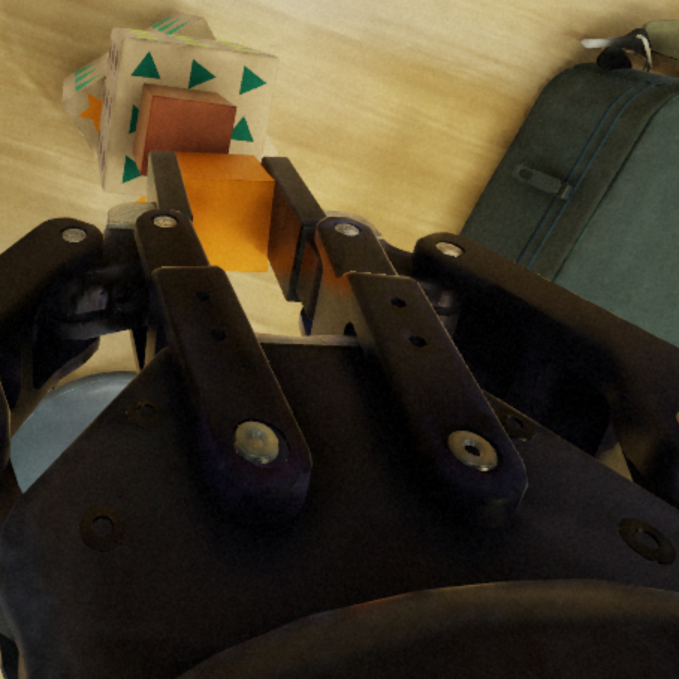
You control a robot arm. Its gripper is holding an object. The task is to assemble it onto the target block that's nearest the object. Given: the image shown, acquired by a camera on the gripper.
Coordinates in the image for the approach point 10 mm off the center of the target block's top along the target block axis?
[195, 150]
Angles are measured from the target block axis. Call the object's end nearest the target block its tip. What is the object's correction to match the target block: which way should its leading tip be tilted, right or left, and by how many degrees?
Left, 3 degrees
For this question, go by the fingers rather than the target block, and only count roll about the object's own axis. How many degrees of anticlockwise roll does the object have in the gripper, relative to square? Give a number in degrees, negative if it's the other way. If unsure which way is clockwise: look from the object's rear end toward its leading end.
0
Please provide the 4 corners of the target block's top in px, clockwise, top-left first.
[152, 94], [238, 106], [223, 186], [139, 176]
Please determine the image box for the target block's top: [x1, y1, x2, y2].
[139, 94, 238, 186]
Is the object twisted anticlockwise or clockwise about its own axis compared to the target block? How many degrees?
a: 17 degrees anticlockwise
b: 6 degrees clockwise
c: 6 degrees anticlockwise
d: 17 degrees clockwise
c
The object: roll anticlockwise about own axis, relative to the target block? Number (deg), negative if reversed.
6
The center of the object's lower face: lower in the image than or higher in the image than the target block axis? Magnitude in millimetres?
Lower, 15.3 mm
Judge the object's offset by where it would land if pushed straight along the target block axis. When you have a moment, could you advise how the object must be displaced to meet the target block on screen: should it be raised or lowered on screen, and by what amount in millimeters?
Raised, 15.3 mm
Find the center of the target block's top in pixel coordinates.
[188, 141]
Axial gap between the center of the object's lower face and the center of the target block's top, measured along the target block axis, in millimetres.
3.4 mm
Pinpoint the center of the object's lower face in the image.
[208, 193]
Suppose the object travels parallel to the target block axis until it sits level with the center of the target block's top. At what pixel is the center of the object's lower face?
[205, 190]
